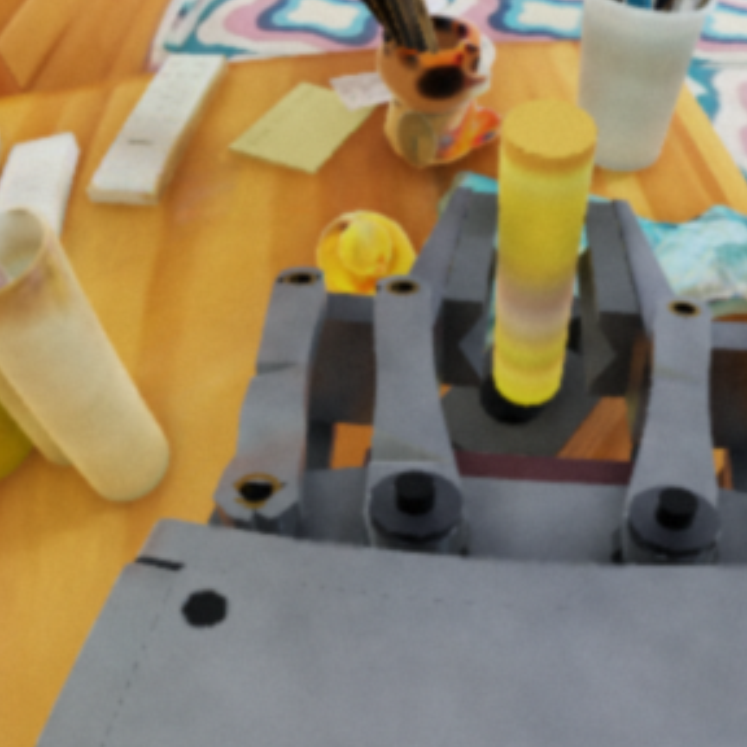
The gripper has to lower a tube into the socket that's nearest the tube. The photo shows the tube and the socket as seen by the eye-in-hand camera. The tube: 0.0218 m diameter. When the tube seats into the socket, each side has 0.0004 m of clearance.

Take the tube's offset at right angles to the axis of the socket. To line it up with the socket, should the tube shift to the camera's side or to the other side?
the camera's side
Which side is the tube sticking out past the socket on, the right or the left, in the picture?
right
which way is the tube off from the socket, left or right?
right
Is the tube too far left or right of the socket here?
right
